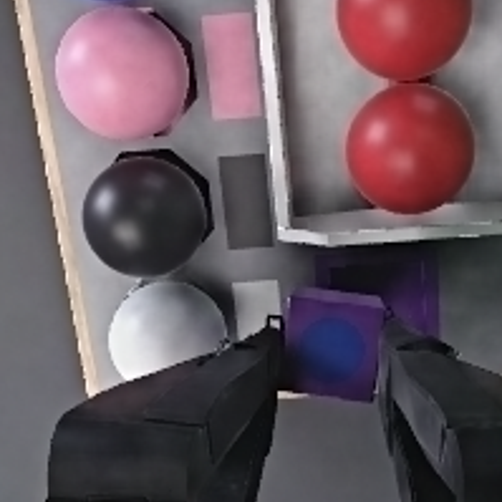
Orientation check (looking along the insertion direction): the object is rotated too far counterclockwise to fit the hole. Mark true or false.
False
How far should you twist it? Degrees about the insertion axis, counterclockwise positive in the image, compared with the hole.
+11
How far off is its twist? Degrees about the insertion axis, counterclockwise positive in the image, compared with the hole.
-11
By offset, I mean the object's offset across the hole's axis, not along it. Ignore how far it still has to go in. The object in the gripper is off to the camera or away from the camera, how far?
Away from the camera, 2.5 mm.
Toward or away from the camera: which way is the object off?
Away from the camera
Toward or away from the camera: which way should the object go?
Toward the camera
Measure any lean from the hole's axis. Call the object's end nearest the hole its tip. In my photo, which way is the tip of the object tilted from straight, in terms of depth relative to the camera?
Away from the camera
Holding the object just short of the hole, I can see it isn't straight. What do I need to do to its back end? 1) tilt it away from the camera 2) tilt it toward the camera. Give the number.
1
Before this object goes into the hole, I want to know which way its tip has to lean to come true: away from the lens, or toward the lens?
Toward the lens
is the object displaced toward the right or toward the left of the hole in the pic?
toward the left
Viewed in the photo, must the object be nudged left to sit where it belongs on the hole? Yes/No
No
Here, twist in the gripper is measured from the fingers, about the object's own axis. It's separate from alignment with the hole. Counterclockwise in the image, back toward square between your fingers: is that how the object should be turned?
Yes
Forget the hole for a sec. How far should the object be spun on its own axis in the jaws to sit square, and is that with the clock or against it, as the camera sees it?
7 degrees against the clock
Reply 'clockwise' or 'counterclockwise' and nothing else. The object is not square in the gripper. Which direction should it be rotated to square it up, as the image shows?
counterclockwise
